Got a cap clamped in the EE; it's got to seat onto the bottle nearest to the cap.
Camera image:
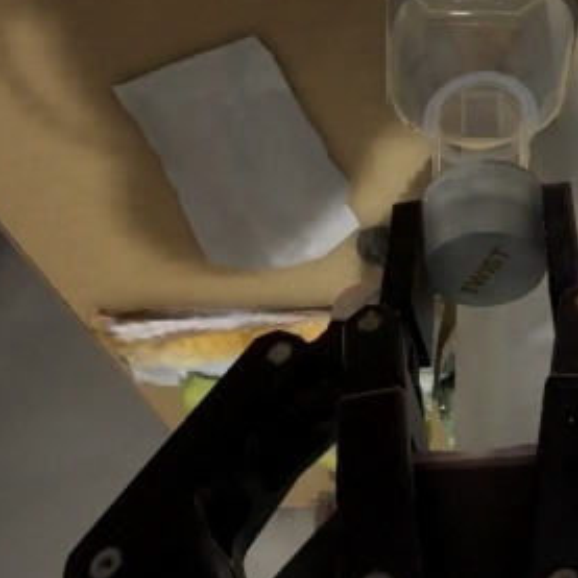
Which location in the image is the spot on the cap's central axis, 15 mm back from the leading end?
[484, 250]
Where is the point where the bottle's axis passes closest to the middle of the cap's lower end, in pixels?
[480, 198]
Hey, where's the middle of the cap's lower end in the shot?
[482, 205]
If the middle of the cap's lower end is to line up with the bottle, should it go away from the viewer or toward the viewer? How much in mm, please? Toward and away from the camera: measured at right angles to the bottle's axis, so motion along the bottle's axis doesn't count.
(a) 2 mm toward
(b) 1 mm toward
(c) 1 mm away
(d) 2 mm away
a
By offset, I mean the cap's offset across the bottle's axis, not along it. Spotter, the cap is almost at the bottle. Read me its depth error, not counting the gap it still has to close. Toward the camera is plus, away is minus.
-2 mm
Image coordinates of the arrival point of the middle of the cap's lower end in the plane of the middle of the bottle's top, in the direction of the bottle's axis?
[482, 175]
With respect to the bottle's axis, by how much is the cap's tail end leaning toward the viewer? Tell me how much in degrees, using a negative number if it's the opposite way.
-5
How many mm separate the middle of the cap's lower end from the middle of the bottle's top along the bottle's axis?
12 mm
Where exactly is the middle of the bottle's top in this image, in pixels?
[480, 168]
